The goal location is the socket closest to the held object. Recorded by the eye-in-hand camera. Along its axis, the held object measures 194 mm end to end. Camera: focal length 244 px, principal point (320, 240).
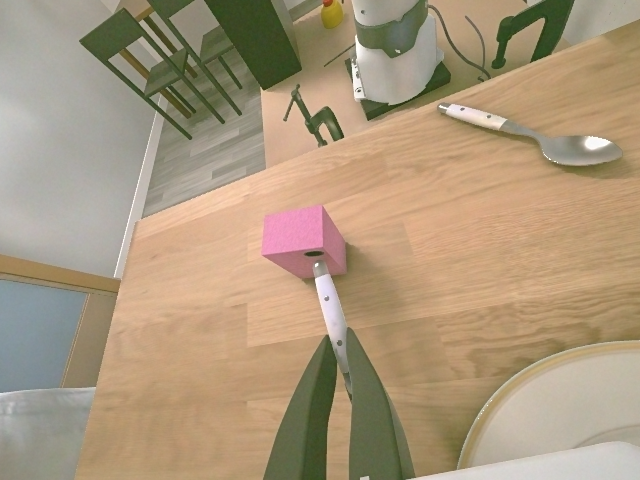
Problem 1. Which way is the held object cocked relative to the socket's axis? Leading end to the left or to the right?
left
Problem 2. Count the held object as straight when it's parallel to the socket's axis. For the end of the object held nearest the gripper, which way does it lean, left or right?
right
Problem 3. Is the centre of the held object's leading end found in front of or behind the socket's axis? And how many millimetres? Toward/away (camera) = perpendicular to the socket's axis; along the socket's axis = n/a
Unclear from this view: probably between 5.0 mm in front and 5.0 mm behind. I'd look again from closer, or from another side.
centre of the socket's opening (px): (313, 253)
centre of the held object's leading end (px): (317, 260)
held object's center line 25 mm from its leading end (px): (325, 288)
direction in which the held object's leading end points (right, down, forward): [-0.27, -0.87, 0.41]
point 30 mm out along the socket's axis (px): (313, 289)
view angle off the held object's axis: 70°
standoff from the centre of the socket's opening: 5.0 mm
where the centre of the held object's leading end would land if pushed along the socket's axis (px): (317, 254)
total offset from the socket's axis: 3.6 mm
